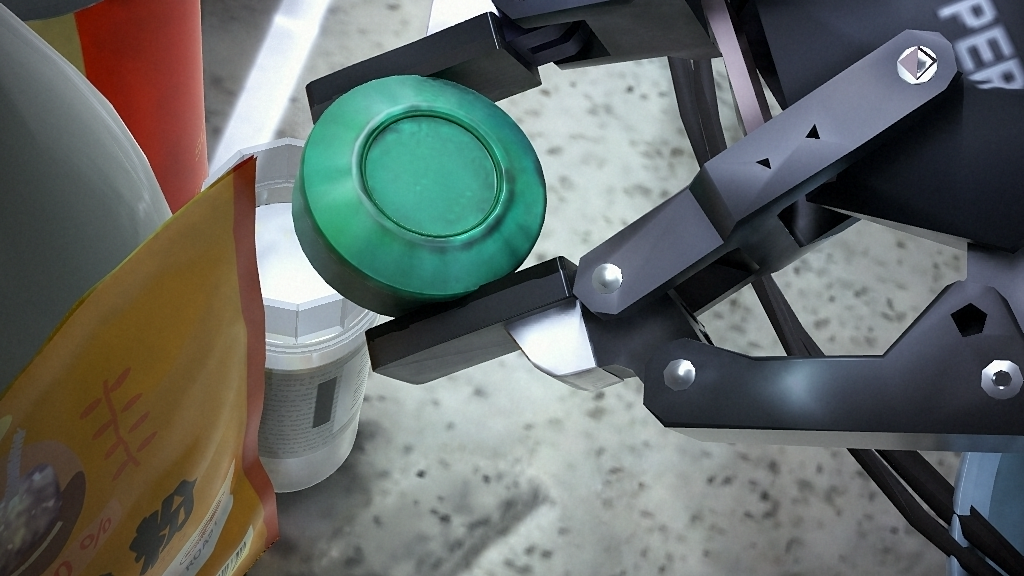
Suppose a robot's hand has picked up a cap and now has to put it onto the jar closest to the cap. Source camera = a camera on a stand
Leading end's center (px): (406, 216)
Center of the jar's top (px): (292, 220)
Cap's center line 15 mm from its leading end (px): (424, 180)
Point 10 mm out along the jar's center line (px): (294, 193)
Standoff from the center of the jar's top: 11.1 mm
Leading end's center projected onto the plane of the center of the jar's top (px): (401, 245)

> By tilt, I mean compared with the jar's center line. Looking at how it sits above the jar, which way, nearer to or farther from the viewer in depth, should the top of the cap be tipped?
Away from the viewer

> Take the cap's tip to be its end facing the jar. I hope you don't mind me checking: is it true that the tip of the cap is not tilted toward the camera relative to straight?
Yes

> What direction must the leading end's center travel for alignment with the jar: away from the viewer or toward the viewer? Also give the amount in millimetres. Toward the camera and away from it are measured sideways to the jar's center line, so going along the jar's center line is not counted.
Away, 2.3 mm

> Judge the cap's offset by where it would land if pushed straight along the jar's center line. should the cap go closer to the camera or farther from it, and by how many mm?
farther from the camera, 2.3 mm
